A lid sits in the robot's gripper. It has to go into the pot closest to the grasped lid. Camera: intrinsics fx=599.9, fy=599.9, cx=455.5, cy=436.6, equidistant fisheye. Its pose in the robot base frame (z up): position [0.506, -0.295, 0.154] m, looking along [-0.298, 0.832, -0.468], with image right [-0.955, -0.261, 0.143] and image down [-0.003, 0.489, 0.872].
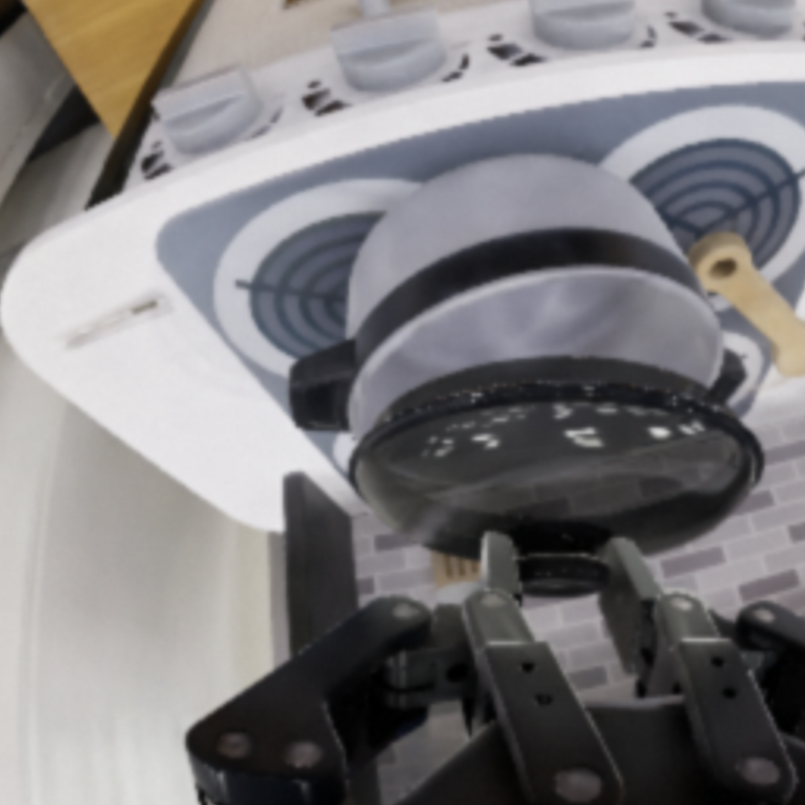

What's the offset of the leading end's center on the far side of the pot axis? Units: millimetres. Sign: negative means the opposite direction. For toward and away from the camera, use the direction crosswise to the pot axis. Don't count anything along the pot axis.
-6.7
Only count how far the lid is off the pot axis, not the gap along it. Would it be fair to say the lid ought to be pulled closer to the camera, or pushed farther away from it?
pushed
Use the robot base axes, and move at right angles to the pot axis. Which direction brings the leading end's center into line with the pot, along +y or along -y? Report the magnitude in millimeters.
5.8 mm +y
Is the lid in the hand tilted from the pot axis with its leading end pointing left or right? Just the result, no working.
Right
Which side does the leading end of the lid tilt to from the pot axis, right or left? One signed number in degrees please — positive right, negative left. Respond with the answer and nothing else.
11
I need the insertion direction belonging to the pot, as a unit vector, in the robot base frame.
[0.00, 0.00, -1.00]
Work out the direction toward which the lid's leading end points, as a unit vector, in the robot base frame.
[-0.18, -0.09, -0.98]
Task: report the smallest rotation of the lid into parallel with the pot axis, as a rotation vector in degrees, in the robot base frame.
[5, -10, 0]
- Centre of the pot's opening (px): (543, 406)
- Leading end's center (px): (555, 458)
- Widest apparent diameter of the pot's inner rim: 365 px
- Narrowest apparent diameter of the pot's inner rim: 189 px
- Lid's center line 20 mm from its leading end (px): (556, 523)
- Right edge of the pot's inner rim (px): (715, 363)
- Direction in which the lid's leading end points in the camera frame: [0.05, -0.90, 0.44]
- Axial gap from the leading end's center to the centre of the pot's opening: 21.9 mm
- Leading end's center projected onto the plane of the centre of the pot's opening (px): (540, 396)
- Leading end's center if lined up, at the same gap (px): (558, 467)
